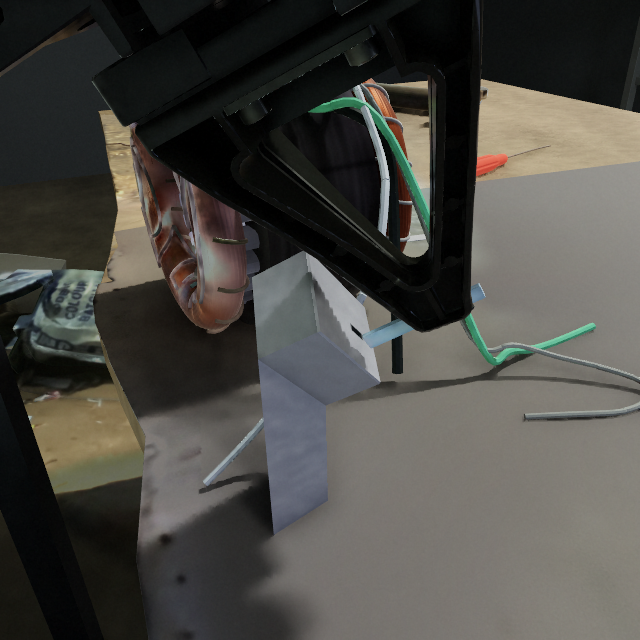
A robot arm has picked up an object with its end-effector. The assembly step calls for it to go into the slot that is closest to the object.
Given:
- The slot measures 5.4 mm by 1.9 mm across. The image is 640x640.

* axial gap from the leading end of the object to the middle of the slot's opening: 3 mm
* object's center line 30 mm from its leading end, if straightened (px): (477, 293)
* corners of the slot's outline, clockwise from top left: (351, 324), (360, 333), (362, 339), (352, 330)
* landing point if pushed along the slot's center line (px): (356, 345)
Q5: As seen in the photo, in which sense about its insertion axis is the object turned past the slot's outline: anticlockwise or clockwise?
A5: clockwise
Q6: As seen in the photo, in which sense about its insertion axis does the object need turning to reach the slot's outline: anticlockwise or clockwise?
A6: anticlockwise
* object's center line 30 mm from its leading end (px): (476, 293)
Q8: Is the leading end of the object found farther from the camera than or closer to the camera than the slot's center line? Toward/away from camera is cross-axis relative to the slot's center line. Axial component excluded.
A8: closer
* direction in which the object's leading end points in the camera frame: [-0.84, 0.40, 0.36]
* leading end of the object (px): (366, 341)
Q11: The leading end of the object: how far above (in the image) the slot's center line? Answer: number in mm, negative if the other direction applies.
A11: -3
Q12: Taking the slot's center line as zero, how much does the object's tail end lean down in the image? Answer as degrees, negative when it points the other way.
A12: 0
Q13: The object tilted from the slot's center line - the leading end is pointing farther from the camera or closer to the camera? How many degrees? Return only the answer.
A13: 0 deg
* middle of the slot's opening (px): (356, 332)
